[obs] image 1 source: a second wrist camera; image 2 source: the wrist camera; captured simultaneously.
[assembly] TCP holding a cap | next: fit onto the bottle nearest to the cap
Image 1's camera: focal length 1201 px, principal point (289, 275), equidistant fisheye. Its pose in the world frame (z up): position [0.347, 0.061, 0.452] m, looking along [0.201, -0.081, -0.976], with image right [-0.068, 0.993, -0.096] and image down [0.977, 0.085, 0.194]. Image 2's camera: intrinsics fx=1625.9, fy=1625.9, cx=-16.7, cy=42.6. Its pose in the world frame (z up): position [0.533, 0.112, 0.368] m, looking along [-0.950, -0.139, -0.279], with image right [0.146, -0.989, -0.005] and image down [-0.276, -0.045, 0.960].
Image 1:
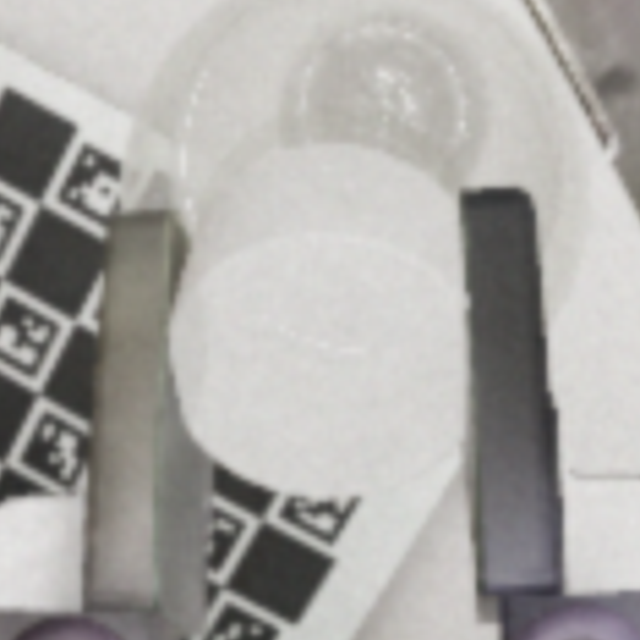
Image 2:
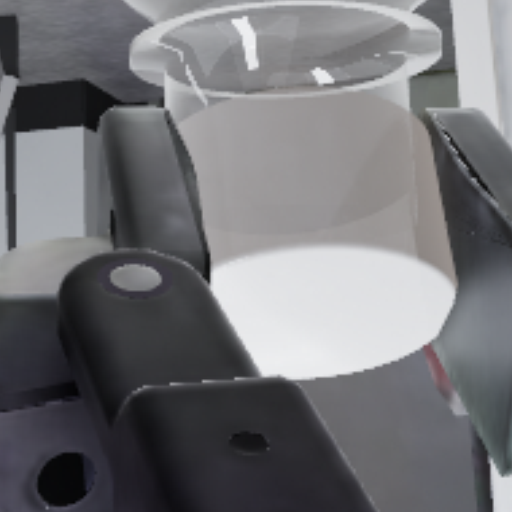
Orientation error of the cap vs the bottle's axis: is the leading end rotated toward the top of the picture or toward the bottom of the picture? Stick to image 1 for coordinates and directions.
Up
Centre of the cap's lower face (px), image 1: (332, 276)
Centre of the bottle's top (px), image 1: (337, 252)
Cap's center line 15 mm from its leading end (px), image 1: (326, 361)
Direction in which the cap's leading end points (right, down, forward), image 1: [0.07, -0.51, 0.86]
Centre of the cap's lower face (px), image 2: (288, 165)
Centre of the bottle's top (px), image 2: (283, 64)
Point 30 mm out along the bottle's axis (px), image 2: (297, 347)
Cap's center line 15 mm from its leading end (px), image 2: (304, 294)
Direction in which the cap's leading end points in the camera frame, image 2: [0.00, -0.81, 0.59]
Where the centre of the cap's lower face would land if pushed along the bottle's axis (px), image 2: (283, 63)
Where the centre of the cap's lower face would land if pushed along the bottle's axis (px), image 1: (338, 256)
